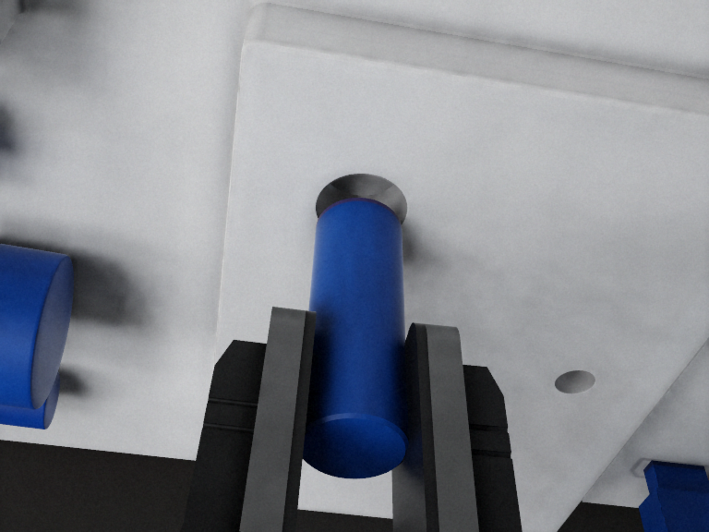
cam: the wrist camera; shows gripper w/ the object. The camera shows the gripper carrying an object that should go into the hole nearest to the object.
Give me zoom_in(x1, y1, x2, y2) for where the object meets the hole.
zoom_in(190, 132, 590, 532)
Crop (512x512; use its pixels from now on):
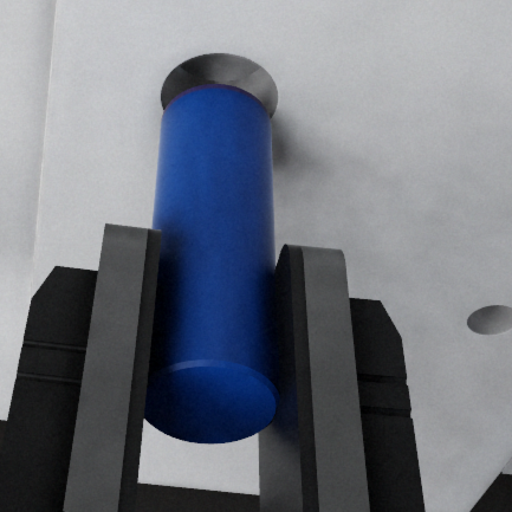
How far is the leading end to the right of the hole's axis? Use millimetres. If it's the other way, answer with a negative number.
0
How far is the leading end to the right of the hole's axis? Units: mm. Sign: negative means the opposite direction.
0
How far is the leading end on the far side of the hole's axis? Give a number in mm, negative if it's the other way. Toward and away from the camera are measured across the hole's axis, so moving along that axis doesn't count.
4
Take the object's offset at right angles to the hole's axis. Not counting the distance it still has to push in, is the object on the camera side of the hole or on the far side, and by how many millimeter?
On the far side, 4 mm.
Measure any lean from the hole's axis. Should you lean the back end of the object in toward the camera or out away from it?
away
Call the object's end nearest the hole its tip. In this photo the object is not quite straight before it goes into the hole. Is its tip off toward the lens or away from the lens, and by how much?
Away from the lens, 3°
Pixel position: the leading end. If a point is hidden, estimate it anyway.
[216, 125]
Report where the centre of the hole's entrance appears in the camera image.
[219, 99]
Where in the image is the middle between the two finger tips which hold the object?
[211, 327]
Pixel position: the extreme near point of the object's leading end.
[216, 81]
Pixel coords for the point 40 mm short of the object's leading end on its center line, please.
[210, 343]
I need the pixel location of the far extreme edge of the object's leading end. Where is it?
[215, 165]
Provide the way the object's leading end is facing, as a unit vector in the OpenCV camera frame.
[0.02, -0.68, 0.73]
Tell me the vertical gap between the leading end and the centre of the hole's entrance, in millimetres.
1 mm
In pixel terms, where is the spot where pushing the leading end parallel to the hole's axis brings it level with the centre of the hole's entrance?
[216, 121]
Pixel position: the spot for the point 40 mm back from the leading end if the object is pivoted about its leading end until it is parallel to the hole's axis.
[211, 353]
